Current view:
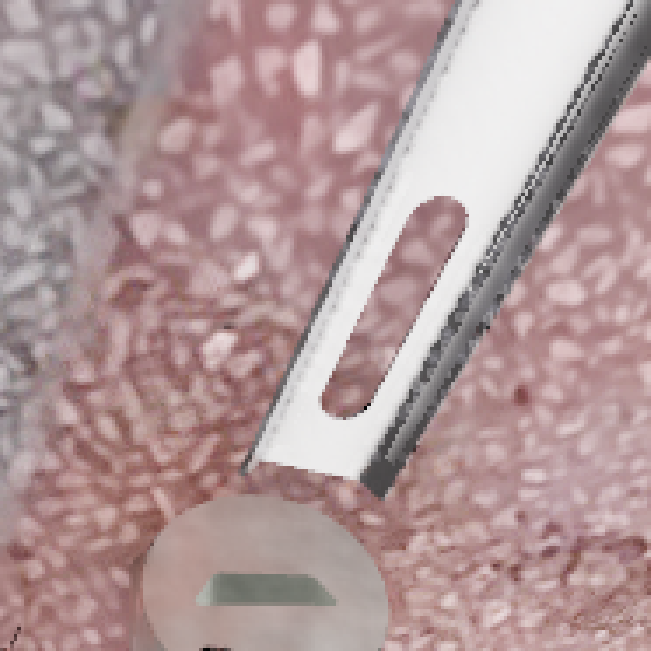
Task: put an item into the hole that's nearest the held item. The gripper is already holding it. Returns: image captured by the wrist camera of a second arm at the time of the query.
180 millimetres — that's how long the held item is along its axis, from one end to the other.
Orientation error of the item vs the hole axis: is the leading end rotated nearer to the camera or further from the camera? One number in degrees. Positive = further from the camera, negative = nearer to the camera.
-9
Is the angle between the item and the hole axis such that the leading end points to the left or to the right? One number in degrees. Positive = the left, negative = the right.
10
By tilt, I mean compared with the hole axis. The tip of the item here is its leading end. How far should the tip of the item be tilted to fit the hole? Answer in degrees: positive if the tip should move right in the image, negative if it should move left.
+10°
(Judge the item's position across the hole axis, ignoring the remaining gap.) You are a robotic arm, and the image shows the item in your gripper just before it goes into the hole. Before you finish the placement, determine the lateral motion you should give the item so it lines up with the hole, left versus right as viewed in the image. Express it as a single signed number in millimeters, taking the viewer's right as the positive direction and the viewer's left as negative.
-2.4 mm
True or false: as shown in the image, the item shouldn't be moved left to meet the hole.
False
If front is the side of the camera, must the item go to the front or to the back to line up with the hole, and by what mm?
To the front, 1.2 mm.
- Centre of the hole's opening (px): (264, 588)
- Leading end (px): (310, 476)
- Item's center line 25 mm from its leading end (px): (387, 330)
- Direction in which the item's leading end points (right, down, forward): [-0.27, 0.74, 0.61]
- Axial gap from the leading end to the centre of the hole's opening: 26.2 mm
